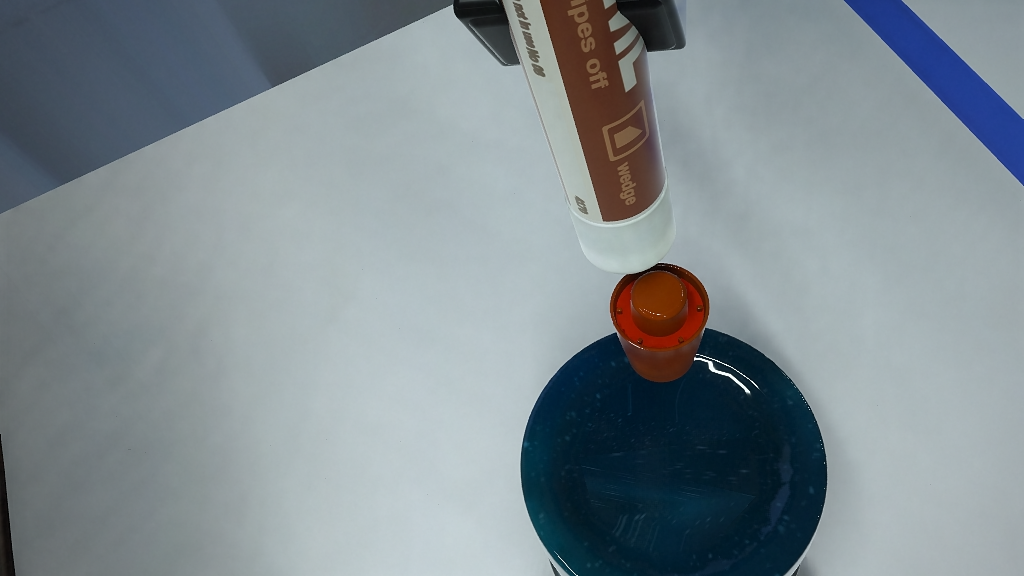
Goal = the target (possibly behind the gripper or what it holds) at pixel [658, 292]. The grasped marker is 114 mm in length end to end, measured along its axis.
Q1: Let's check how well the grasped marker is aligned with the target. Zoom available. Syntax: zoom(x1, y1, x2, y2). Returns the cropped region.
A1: zoom(580, 110, 830, 360)
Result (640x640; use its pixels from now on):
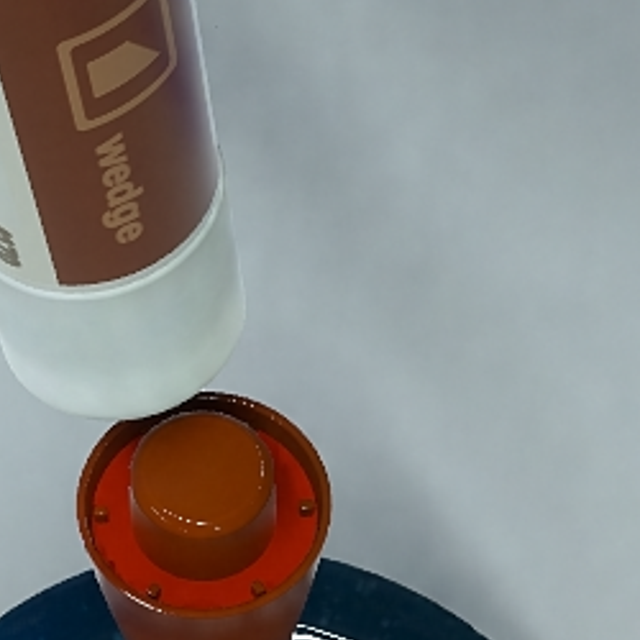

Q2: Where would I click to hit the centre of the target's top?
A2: (201, 467)

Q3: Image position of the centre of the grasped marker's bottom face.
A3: (121, 317)

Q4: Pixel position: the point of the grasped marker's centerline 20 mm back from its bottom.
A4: (81, 153)

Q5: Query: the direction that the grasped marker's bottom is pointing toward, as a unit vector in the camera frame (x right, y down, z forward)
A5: [0.25, 0.49, 0.84]

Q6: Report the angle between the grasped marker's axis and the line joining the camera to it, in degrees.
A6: 34

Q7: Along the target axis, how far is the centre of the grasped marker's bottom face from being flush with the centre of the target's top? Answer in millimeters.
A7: 3 mm

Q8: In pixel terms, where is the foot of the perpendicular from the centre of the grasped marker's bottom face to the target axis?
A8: (200, 446)

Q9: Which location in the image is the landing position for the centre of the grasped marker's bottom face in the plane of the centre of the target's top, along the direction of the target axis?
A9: (124, 340)

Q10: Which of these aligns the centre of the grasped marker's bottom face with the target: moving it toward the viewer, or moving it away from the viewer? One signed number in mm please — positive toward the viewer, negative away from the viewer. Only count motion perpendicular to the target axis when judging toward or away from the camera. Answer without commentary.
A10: +11

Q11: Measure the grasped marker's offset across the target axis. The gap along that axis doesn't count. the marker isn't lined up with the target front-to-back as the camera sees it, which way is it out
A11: back, away from the camera

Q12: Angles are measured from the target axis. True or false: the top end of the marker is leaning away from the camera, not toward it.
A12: True

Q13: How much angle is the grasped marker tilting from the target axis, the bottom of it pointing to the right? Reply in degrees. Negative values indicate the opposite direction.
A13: +4

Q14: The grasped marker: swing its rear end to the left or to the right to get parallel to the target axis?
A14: right

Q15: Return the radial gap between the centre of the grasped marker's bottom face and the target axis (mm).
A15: 12
